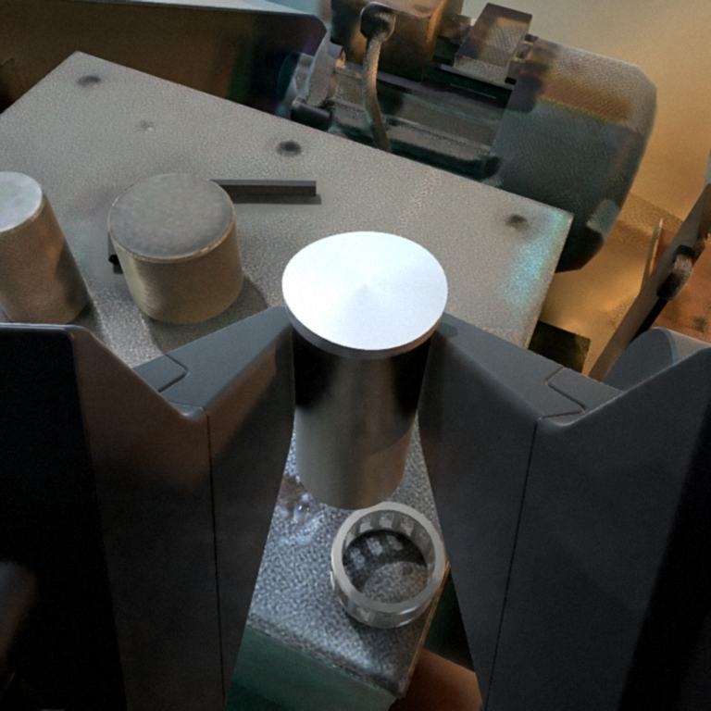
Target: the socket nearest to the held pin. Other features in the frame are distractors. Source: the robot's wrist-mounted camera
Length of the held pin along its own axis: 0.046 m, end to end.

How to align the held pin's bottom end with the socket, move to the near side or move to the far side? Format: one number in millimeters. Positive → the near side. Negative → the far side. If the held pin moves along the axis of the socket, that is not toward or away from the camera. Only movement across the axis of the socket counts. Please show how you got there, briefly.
Leading end at (350, 461), socket at (388, 554)
Gap along the axis ≈ 31.5 mm
Pushed straight in, it lands at (344, 522)
Its miss has a component of 22.3 px to the far side
Scale that way ≈ 4.48 px/mm
Offset = 22.3 / 4.48 = 5.0 mm
Answer: +5.0

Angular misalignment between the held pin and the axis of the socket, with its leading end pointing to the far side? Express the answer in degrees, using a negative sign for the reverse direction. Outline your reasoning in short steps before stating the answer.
Leading end at (350, 461)
30 mm back along its center line: (359, 358)
If it were straight, that would be at (360, 374)
The difference has a component of 15.7 px to the far side
At about 5.72 px/mm, that's 15.7 / 5.72 = 2.7 mm
Its back end leans asin(2.7 / 30) = 5° that way, so its leading end points to the near side
Answer: -5

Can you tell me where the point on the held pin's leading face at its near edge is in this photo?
(339, 510)

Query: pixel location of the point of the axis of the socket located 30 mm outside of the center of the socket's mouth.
(403, 502)

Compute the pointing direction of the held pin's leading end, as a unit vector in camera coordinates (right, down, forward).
[-0.05, 0.63, 0.78]

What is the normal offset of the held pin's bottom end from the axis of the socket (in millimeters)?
11.9 mm
